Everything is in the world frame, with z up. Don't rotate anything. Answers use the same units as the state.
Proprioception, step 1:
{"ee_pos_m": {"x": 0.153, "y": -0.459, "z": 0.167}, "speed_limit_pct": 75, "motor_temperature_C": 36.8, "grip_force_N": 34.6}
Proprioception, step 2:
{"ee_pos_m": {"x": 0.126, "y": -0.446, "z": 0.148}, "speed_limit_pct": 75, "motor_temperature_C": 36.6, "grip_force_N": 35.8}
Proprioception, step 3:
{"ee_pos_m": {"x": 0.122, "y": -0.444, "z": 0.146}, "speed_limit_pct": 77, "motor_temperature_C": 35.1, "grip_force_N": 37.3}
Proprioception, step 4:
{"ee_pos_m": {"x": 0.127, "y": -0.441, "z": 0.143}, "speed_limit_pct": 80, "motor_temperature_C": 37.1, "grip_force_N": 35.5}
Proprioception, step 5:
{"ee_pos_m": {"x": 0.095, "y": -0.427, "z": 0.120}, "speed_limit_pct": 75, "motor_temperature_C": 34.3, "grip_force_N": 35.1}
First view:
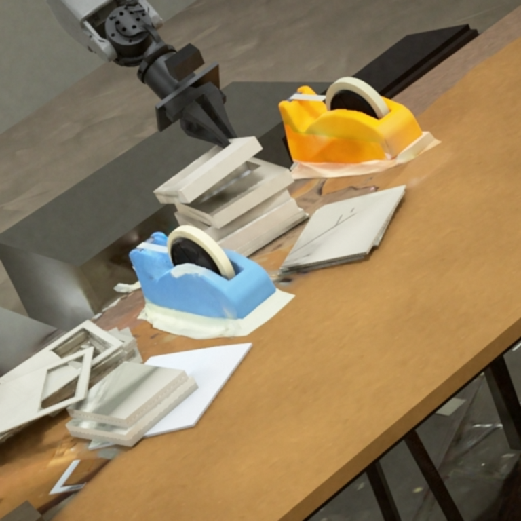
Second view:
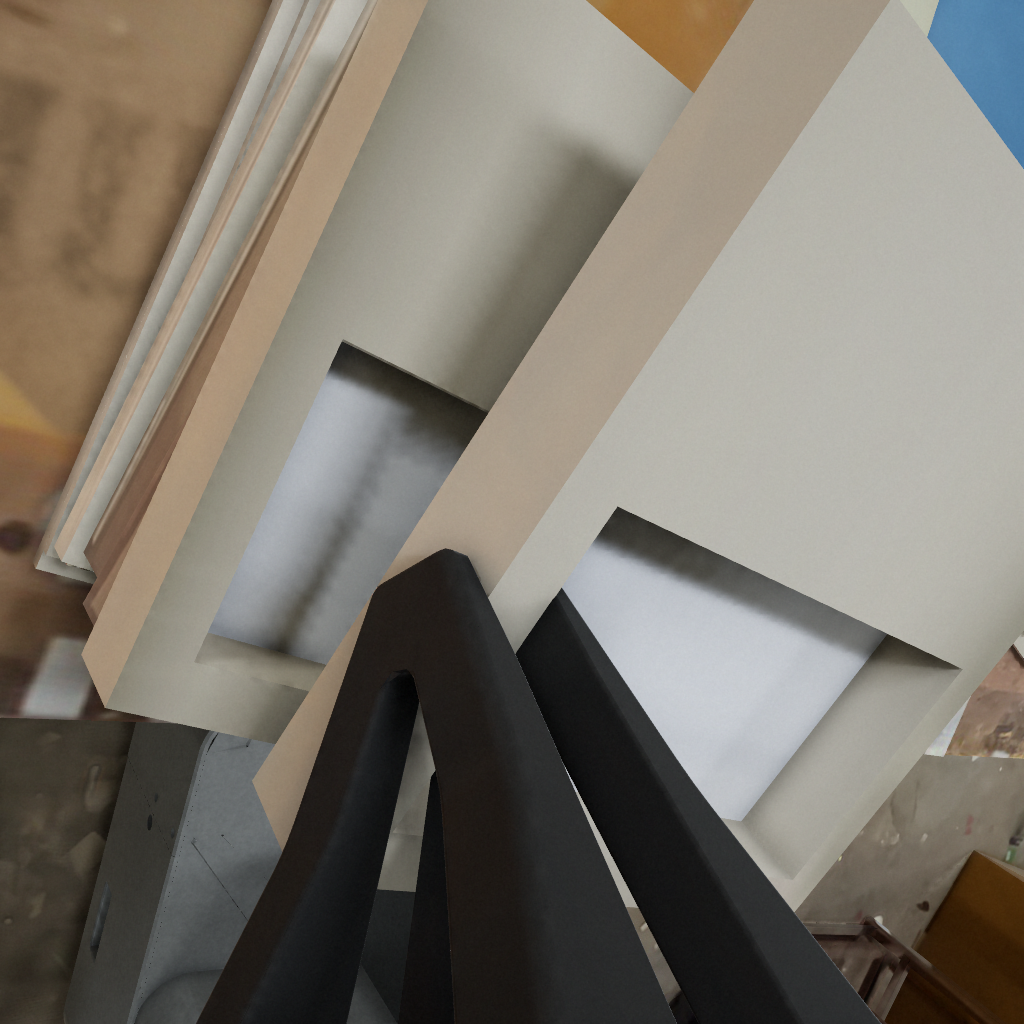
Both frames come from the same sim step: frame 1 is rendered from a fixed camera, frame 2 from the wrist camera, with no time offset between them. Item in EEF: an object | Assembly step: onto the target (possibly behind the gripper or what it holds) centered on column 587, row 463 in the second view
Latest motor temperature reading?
34.3 C
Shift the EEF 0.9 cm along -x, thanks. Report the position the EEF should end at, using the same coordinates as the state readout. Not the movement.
{"x": 0.086, "y": -0.427, "z": 0.120}
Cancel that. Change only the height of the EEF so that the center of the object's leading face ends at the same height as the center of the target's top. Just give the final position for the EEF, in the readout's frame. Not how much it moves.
{"x": 0.095, "y": -0.427, "z": 0.097}
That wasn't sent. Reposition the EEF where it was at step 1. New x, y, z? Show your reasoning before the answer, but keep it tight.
Now at {"x": 0.095, "y": -0.427, "z": 0.120}
Move by {"x": 0.058, "y": -0.032, "z": 0.047}
x: 0.095 + 0.058 = 0.153
y: -0.427 - 0.032 = -0.459
z: 0.120 + 0.047 = 0.167
Answer: {"x": 0.153, "y": -0.459, "z": 0.167}
